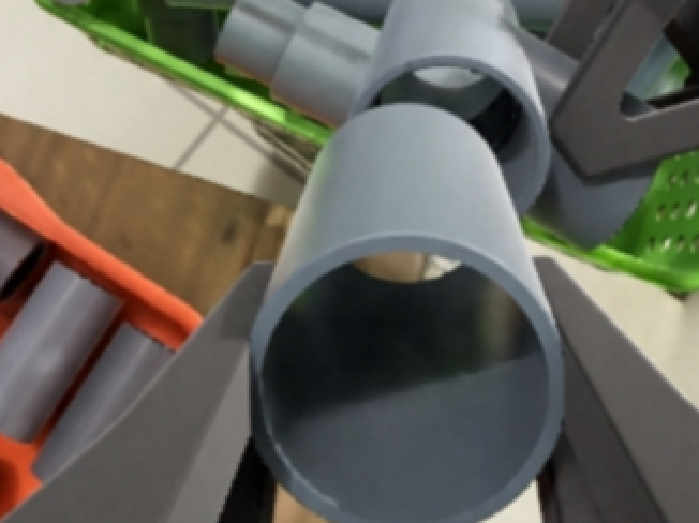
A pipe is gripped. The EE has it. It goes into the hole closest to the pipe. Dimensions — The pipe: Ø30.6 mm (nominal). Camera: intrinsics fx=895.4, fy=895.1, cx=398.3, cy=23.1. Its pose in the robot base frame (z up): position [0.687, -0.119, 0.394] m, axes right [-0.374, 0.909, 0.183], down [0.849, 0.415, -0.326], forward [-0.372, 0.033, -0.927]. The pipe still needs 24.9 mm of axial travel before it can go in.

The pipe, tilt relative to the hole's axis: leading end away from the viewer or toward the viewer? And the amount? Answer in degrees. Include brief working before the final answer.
If it were straight, the pipe would be seen about 24° from end-on
It's seen about 18° from end-on
Its rear end leans 24 - 18 = 6° toward the viewer, so its leading end points away from the viewer
Final answer: 6° away
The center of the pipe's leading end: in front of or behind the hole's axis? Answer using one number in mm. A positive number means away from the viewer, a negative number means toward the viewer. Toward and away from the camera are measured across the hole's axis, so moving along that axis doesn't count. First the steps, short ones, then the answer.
Leading end at (405, 199), hole at (445, 152)
Gap along the axis ≈ 24.9 mm
Pushed straight in, it lands at (414, 142)
Its miss has a component of 7.1 px toward the viewer
Scale that way ≈ 5.15 px/mm
Offset = 7.1 / 5.15 = 1.4 mm
Final answer: -1.4
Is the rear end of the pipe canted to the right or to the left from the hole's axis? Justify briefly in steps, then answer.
Leading end at (405, 199)
50 mm back along its center line: (404, 357)
If it were straight, that would be at (376, 404)
The difference has a component of 23.9 px to the right
At about 9.92 px/mm, that's 23.9 / 9.92 = 2.4 mm
Its rear end leans asin(2.4 / 50) = 3° that way, so its leading end points to the left
Final answer: right
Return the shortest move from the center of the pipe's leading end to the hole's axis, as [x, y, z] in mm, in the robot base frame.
[-0.6, 6.0, 0.4]
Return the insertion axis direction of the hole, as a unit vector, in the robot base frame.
[-0.58, 0.00, -0.82]
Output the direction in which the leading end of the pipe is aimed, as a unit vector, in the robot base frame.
[-0.48, -0.01, -0.88]
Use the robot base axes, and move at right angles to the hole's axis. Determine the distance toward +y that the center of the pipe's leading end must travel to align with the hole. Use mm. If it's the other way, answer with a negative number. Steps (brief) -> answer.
Move to the right ≈ 5.9 mm, along [-0.28, 0.94, 0.20]
Move away from the viewer ≈ 1.4 mm, along [0.77, 0.34, -0.54]
y: 5.9 × 0.94 + 1.4 × 0.34 = 6.0 mm
Final answer: +6.0
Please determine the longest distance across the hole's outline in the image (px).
180
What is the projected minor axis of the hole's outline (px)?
167
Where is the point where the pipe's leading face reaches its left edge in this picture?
(307, 190)
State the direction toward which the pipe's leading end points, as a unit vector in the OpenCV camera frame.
[0.01, -0.12, 0.99]
